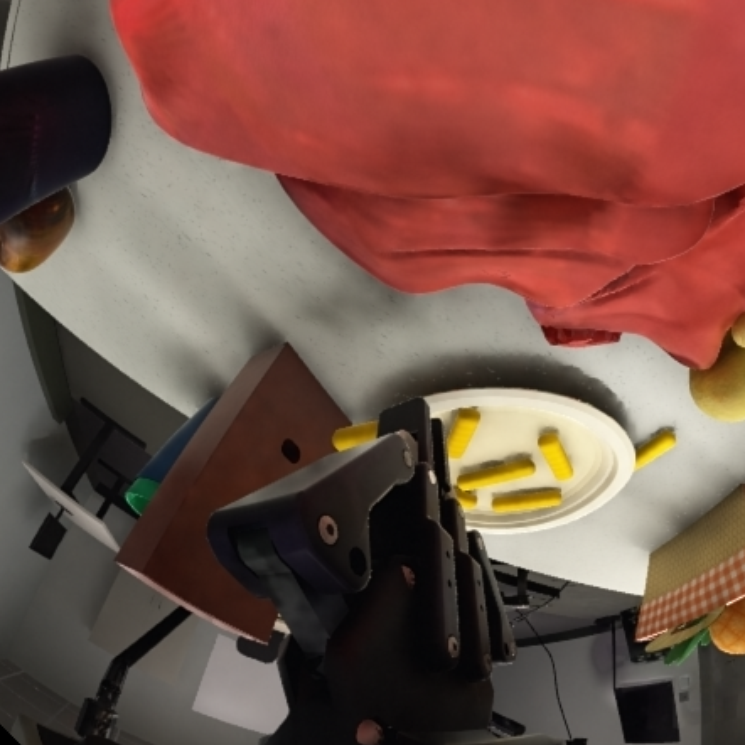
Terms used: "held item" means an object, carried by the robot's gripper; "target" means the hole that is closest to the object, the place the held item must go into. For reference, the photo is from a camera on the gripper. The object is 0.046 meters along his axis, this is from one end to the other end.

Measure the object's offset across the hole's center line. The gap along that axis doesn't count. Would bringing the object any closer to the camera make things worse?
No
